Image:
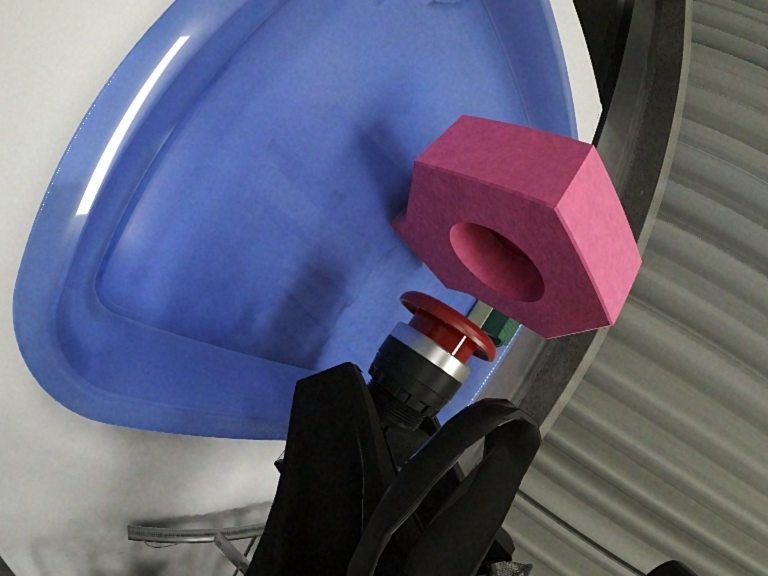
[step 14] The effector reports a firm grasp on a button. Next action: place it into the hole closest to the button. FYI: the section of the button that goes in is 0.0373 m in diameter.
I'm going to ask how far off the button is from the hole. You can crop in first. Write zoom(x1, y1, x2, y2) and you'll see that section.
zoom(270, 130, 640, 500)
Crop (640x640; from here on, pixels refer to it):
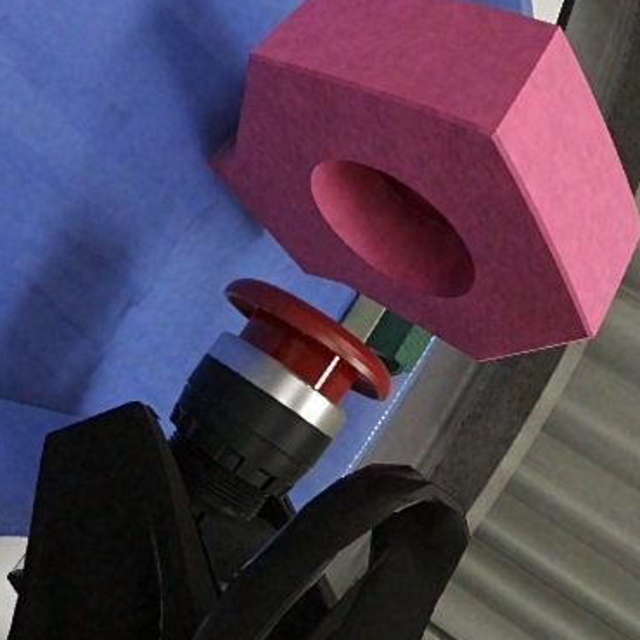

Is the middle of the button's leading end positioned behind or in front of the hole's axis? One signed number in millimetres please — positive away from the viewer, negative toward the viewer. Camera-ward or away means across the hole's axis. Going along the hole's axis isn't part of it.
0.0

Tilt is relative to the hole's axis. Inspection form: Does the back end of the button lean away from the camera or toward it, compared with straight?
The back end leans 4° away from the camera.

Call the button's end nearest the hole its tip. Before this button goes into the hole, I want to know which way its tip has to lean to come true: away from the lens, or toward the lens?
Away from the lens

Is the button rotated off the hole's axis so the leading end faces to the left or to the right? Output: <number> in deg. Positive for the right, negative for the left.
-4

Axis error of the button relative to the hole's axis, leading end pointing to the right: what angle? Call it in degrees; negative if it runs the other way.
-4
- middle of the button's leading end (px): [321, 321]
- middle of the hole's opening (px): [389, 233]
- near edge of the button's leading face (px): [331, 308]
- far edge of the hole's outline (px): [367, 262]
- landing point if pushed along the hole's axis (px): [388, 232]
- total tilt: 6°
